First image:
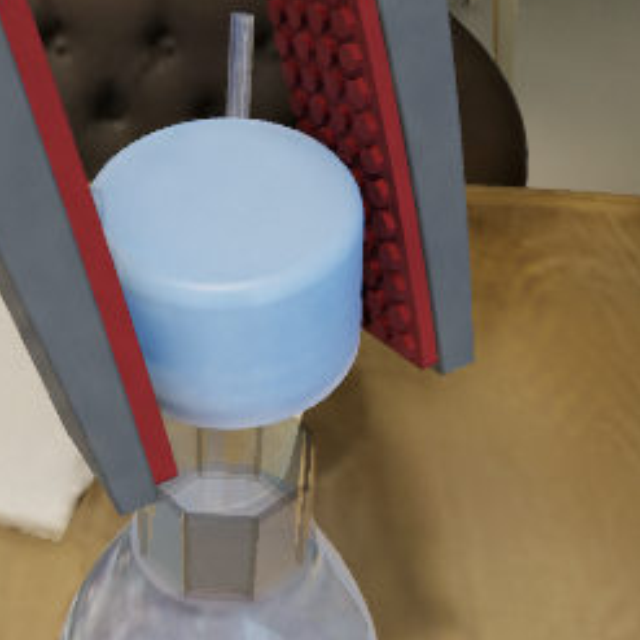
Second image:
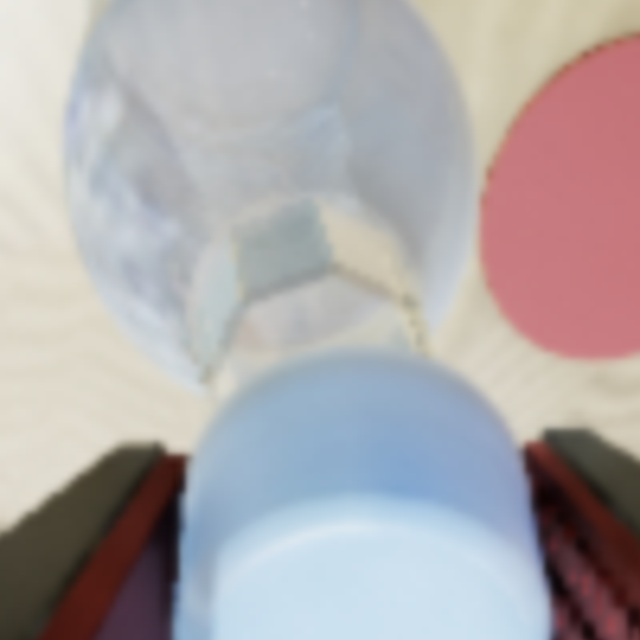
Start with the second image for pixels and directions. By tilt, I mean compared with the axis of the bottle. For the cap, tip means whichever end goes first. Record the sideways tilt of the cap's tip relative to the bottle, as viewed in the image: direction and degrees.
Right, 7°

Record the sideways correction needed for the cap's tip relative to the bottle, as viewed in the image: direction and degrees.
Left, 7°

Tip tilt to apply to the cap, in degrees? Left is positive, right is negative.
+7°

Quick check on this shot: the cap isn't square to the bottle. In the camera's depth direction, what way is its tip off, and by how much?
Toward the camera, 3°
